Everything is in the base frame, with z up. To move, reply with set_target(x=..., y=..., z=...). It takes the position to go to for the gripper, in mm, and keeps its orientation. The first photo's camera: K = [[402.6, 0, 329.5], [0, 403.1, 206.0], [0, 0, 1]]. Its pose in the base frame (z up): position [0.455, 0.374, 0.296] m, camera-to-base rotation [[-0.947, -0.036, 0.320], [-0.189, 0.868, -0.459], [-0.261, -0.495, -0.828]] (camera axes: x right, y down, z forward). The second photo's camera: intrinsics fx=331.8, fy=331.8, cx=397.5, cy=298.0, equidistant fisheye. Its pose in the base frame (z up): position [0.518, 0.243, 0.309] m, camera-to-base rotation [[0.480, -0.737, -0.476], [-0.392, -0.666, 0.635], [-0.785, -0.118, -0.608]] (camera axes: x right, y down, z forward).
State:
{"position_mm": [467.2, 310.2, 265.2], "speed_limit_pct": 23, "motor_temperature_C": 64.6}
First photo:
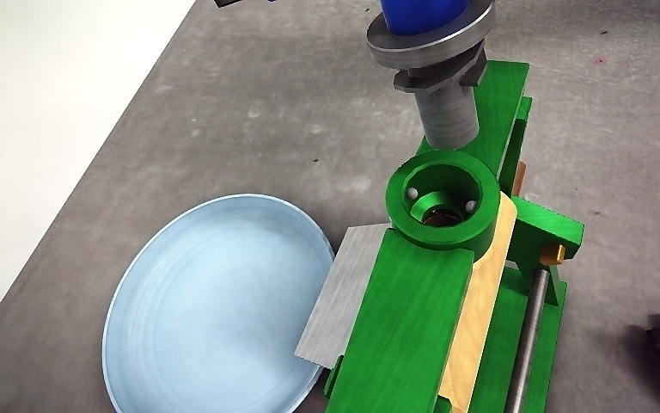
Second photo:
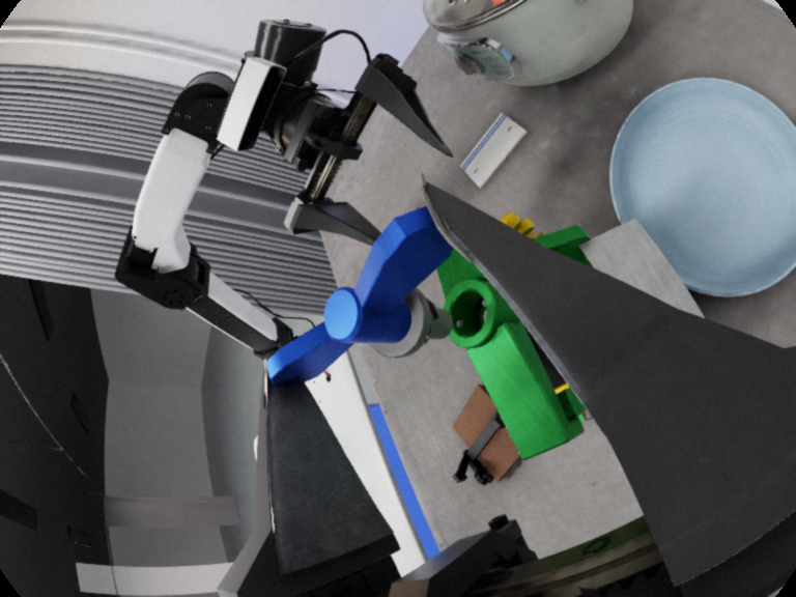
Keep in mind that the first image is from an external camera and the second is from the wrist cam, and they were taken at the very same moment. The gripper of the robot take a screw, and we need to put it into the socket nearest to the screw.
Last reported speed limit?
23%
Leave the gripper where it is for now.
set_target(x=467.2, y=310.2, z=265.2)
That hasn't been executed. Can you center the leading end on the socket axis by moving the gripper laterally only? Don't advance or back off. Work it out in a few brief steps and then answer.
Now at [467.2, 310.2, 265.2]
Move by [3.0, 5.1, 0.0]
x: 467.2 + 3.0 = 470.2
y: 310.2 + 5.1 = 315.3
z: 265.2 + 0.0 = 265.2
=> set_target(x=470.2, y=315.3, z=265.2)
